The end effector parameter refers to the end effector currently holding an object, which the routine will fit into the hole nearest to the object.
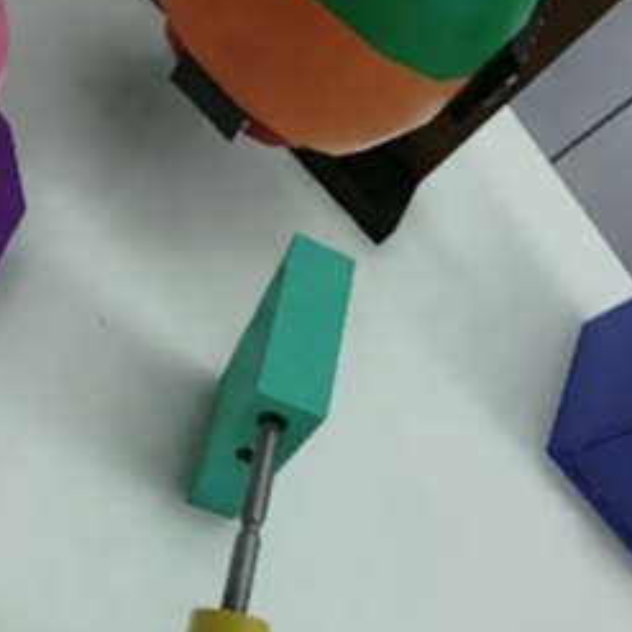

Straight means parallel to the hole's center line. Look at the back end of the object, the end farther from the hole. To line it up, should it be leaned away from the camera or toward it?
Toward it
